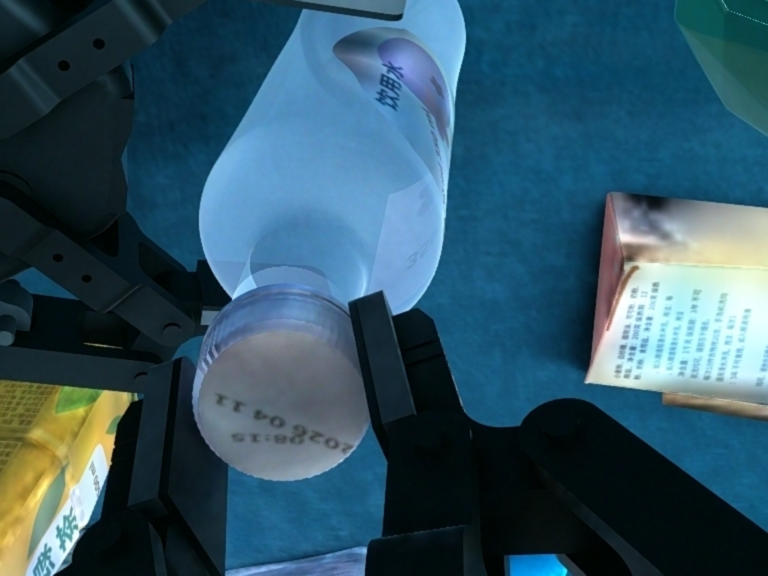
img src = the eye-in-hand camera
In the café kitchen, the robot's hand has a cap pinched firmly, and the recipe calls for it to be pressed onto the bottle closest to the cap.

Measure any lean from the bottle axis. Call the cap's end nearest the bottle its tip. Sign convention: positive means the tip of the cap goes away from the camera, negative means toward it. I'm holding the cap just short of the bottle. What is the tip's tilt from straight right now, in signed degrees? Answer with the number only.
15.0
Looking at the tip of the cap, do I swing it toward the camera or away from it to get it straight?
Toward
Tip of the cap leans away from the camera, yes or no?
Yes
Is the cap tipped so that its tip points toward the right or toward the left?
Its tip points toward the left.
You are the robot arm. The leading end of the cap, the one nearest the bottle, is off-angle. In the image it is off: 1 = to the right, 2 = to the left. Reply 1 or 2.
2
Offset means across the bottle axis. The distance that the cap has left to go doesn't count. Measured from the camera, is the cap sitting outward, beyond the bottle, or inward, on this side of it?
Outward
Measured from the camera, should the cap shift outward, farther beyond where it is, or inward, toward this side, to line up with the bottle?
Inward
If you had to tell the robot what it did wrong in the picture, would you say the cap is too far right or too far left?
I'd say it's too far right.
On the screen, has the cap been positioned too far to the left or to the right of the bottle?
It has been positioned too far to the right.
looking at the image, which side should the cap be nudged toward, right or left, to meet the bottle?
left
